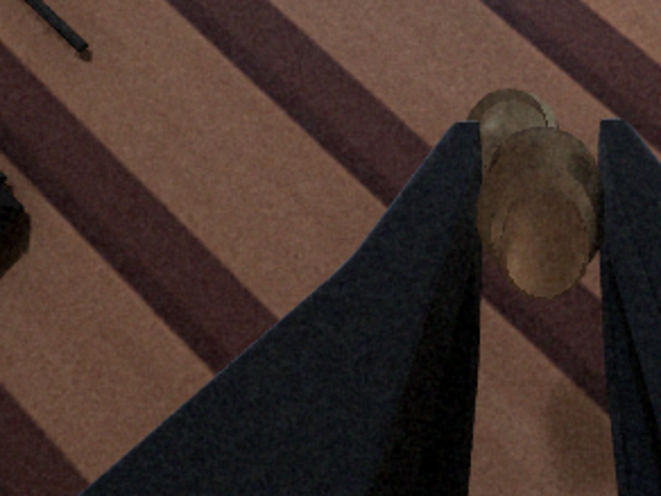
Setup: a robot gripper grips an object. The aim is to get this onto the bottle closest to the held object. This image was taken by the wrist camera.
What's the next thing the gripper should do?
Swing the object's tail end 15.6° up in the image, pivoting on its leading end. Move the object 0.5 cm left and 0.8 cm up in the image. Then push it straight on.
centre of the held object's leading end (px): x=541, y=187
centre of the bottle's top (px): x=507, y=129
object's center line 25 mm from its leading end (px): x=543, y=244
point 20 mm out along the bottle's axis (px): x=497, y=105
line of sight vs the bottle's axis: 7.9°
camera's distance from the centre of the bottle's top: 13.1 cm
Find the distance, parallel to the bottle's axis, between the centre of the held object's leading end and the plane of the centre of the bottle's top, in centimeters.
Can't tell exactly when looking along the axis: about 0 to 1.4 cm. A look from the side would settle it.
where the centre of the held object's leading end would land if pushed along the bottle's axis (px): x=543, y=192
